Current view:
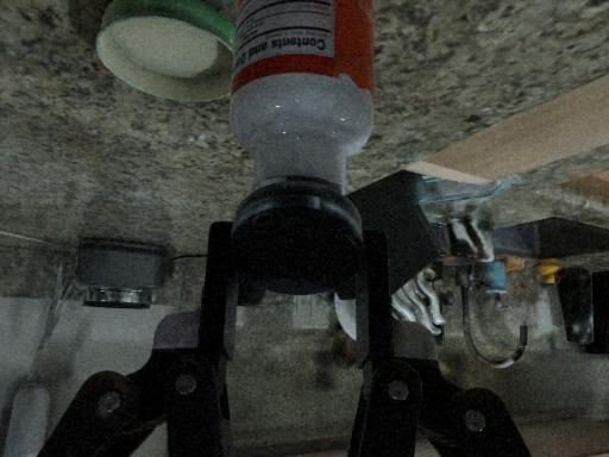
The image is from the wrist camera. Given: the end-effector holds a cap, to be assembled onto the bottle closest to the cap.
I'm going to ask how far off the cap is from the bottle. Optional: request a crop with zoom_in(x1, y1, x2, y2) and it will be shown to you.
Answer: zoom_in(170, 120, 360, 310)
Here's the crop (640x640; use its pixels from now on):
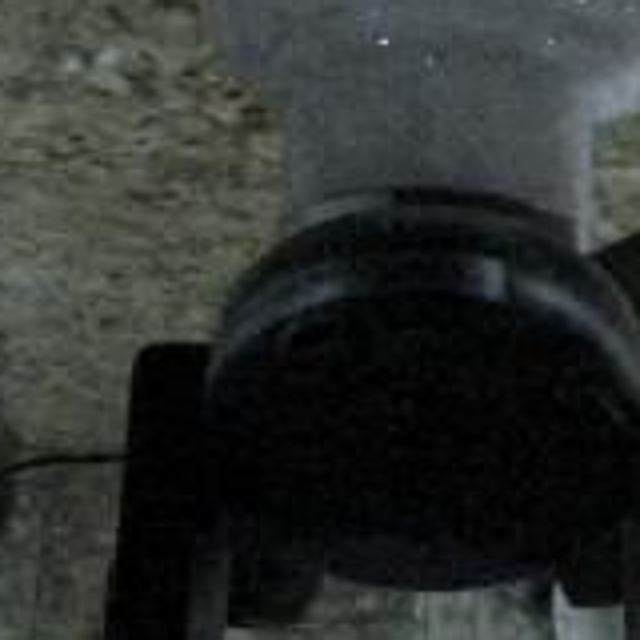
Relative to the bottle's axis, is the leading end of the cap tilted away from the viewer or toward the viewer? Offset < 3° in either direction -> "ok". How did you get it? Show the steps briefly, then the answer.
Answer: If it were straight, the cap would be seen about 77° from end-on
It's seen about 50° from end-on
Its back end leans 77 - 50 = 27° toward the viewer, so its leading end points away from the viewer
So: Away
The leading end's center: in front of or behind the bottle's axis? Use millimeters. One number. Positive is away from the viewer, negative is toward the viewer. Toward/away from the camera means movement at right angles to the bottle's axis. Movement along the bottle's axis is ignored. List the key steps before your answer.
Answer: Leading end at (428, 357), bottle at (432, 240)
Gap along the axis ≈ 13.7 mm
Pushed straight on, it lands at (434, 219)
Its miss has a component of 21.2 px toward the viewer
Scale that way ≈ 3.22 px/mm
Offset = 21.2 / 3.22 = 6.6 mm
So: -6.6
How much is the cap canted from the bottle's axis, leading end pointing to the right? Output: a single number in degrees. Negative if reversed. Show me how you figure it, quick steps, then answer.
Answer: Leading end at (428, 357)
10 mm back along its center line: (425, 442)
If it were straight, that would be at (425, 463)
The difference has a component of 0.7 px to the left
At about 10.93 px/mm, that's 0.7 / 10.93 = 0.1 mm
Its back end leans asin(0.1 / 10) = 1° that way, so its leading end points to the right
So: 1
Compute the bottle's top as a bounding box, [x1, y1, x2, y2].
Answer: [274, 186, 590, 284]
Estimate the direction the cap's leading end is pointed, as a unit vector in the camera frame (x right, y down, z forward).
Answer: [0.02, -0.77, 0.64]
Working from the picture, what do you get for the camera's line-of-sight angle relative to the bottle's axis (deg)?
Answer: 72°
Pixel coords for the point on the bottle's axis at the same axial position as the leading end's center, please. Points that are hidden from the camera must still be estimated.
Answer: (428, 373)
